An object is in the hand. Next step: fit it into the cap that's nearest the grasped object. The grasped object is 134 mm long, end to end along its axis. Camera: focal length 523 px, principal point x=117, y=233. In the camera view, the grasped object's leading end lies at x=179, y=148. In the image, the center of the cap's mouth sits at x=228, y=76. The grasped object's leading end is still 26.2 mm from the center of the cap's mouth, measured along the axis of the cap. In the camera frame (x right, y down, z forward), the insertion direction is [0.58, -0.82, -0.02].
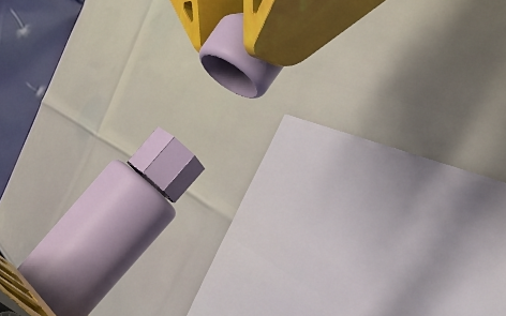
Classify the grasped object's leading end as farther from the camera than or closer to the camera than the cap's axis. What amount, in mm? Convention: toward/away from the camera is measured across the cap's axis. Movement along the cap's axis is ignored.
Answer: Closer, 12.2 mm
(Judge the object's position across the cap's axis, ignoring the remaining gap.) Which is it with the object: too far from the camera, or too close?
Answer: Too close to the camera, 12.2 mm.
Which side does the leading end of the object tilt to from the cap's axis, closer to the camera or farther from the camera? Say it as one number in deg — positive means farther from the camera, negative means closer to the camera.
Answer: -1
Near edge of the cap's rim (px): x=236, y=66
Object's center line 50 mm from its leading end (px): x=50, y=295
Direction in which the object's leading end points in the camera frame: [0.66, -0.75, -0.04]
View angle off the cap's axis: 71 deg
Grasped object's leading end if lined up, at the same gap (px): x=173, y=154
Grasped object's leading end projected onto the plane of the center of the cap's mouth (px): x=239, y=63
